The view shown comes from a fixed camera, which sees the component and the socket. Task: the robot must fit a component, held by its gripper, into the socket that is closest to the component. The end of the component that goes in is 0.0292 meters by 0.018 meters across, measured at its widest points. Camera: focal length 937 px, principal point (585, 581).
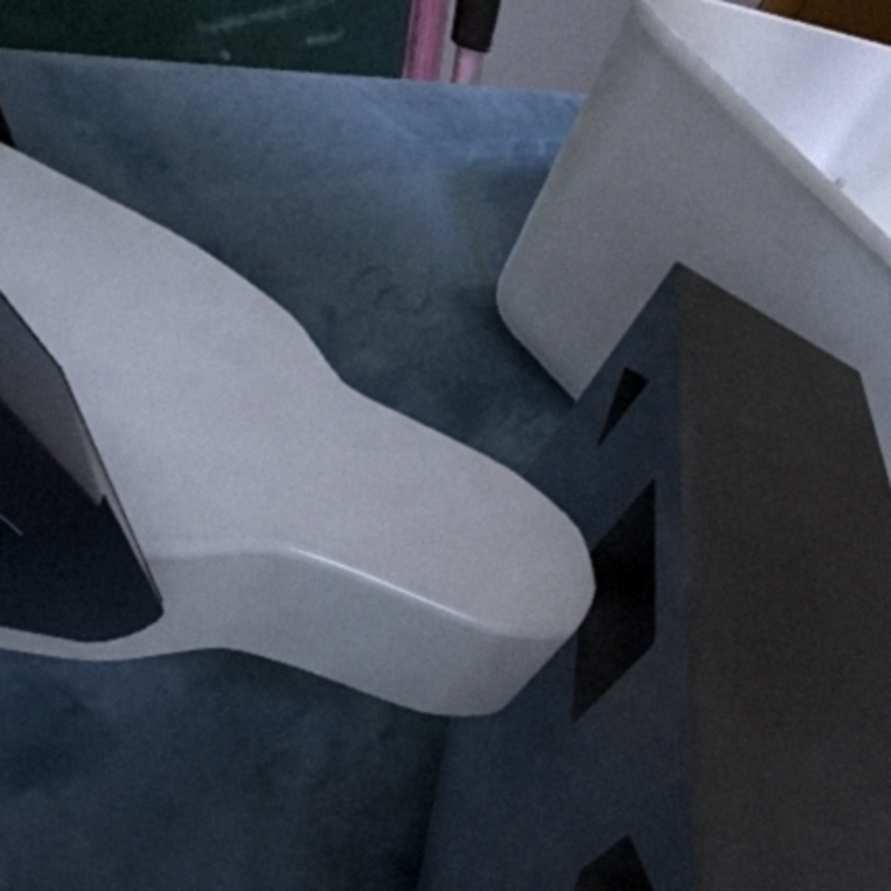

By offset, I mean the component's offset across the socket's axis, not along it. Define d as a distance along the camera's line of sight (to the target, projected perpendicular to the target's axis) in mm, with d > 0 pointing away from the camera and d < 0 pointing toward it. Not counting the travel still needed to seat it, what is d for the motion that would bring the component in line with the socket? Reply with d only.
2.1
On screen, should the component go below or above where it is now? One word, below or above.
above
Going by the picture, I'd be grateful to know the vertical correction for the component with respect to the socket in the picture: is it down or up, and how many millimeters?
Up, 6.6 mm
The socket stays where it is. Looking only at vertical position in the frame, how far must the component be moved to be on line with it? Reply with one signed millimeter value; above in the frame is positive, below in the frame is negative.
+6.6 mm
